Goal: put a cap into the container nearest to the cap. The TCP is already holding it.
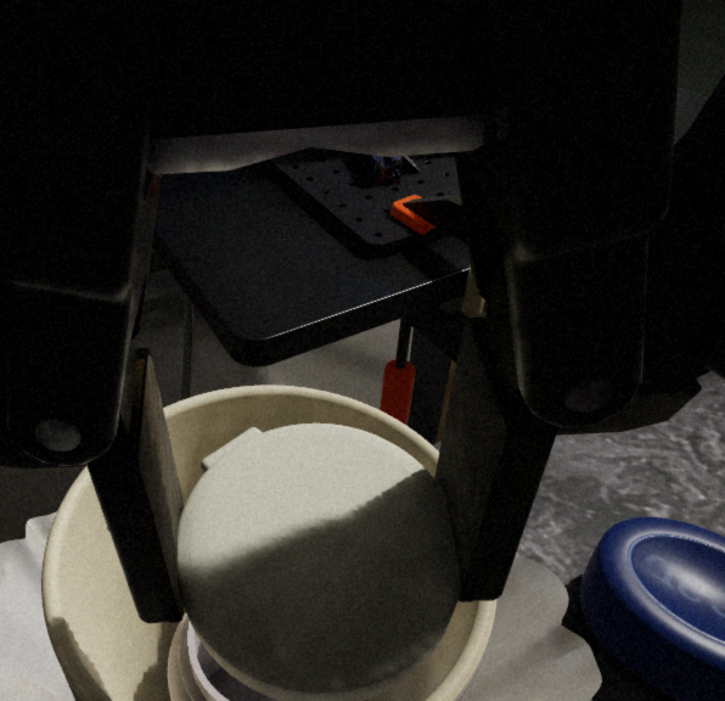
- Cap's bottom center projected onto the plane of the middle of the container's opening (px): (314, 618)
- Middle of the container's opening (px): (268, 537)
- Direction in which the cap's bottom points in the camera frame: [0.07, 0.67, 0.74]
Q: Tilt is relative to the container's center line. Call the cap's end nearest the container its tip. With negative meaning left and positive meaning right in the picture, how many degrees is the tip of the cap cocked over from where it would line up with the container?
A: 2°
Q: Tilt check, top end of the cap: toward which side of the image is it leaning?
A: Left
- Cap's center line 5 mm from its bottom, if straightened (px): (317, 542)
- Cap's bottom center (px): (316, 560)
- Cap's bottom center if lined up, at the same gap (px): (265, 477)
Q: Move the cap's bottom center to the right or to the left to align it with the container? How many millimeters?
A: Left, 8.4 mm
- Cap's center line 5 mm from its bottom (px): (316, 545)
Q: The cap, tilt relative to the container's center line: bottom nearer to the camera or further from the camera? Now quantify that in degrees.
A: Further, 7°
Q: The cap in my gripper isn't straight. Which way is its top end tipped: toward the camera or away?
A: Toward the camera.
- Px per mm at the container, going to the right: 5.2
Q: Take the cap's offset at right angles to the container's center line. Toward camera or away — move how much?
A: 16.7 mm away from the camera.
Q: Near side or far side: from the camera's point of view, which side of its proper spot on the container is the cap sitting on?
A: Near side
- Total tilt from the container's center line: 8°
